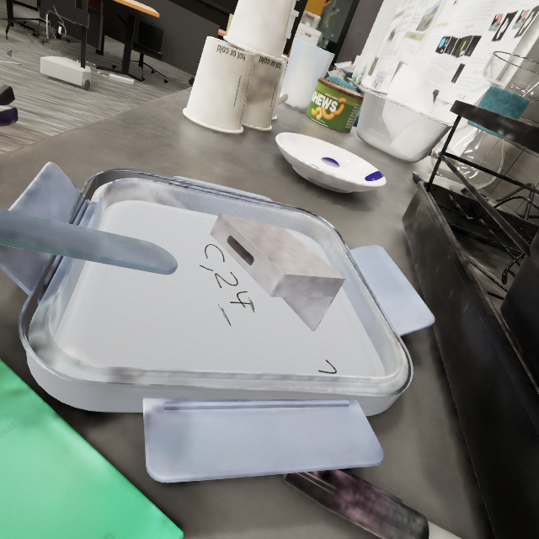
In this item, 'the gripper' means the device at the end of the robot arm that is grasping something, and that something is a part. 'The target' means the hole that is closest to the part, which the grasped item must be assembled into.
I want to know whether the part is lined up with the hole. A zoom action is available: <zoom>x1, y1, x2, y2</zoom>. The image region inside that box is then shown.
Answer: <zoom>0, 70, 310, 380</zoom>
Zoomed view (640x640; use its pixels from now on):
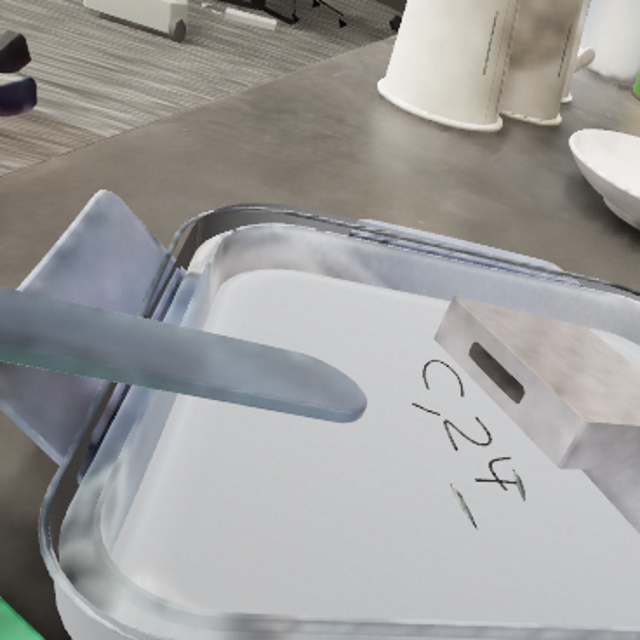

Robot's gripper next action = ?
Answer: Tilt the part's back end 4° toward the bottom of the picture, pivoting on its leading end. Move the part 7.1 mm toward the top of the picture. Then push it straight in.
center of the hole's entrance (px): [495, 371]
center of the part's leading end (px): [359, 394]
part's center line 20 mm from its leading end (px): [246, 374]
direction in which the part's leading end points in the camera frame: [0.65, 0.13, 0.75]
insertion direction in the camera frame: [0.66, 0.06, 0.75]

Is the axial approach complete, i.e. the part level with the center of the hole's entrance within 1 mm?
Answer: no
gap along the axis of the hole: 31.6 mm
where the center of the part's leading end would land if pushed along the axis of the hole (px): [492, 406]
